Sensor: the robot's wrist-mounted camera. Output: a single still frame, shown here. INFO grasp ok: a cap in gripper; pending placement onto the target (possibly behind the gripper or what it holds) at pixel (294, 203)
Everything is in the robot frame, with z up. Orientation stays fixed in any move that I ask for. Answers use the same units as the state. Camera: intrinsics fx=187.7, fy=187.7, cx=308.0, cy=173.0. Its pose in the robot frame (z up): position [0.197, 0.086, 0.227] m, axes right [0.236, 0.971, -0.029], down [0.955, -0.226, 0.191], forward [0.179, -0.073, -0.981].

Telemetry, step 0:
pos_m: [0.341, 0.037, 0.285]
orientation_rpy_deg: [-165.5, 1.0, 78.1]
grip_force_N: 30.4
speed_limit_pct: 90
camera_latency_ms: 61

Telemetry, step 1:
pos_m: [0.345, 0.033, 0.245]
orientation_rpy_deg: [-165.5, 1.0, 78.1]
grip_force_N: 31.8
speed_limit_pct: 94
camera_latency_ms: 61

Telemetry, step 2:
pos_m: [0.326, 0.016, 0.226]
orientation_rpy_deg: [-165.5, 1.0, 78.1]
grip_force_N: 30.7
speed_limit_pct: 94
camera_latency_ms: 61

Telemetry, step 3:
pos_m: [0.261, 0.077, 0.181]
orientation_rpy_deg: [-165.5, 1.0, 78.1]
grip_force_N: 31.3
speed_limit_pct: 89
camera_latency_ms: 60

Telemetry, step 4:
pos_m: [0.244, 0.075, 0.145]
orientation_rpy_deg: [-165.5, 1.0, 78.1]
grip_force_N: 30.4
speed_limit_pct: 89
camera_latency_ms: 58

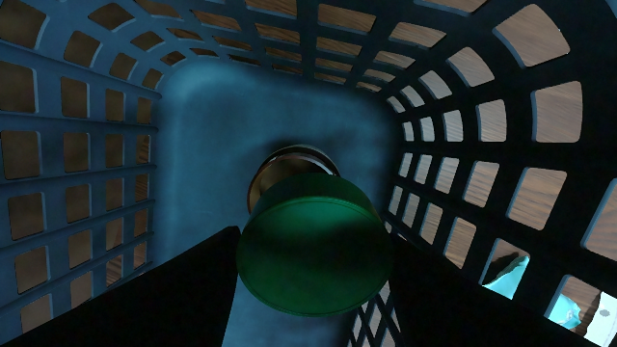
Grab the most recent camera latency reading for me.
58 ms

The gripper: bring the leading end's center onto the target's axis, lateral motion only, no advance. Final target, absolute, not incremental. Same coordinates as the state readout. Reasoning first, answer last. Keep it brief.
Now at [0.244, 0.075, 0.145]
Move by [-0.012, -0.009, 0.000]
x: 0.244 - 0.012 = 0.232
y: 0.075 - 0.009 = 0.066
z: 0.145 + 0.000 = 0.145
Final answer: [0.232, 0.066, 0.145]
